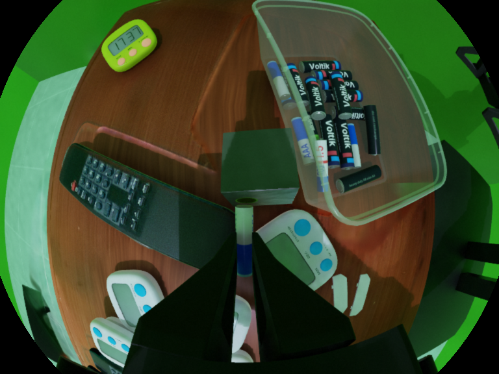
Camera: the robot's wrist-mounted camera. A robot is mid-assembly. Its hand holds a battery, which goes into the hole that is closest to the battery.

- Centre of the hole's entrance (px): (246, 200)
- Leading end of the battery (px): (244, 205)
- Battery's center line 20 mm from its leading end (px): (244, 238)
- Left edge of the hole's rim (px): (236, 200)
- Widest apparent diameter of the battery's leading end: 18 px
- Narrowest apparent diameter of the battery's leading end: 3 px
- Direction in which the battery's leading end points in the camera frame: [0.00, -1.00, -0.04]
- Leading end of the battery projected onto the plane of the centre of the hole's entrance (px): (244, 199)
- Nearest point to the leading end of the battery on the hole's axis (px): (246, 206)
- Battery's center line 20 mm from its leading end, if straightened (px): (244, 240)
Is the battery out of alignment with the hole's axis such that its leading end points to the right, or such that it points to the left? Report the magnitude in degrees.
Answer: 1° right
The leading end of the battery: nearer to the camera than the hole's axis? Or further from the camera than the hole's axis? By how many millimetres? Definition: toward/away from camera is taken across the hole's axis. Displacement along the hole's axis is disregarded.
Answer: Unclear from this view: somewhere between 7.0 mm nearer and 4.0 mm further. I'd look again from closer, or from another side.
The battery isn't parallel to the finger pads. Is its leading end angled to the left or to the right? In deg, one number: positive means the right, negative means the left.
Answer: 0
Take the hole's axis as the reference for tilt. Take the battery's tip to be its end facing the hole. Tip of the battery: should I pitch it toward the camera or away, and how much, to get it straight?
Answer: Away, 21°
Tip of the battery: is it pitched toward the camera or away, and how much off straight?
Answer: Toward, 21°
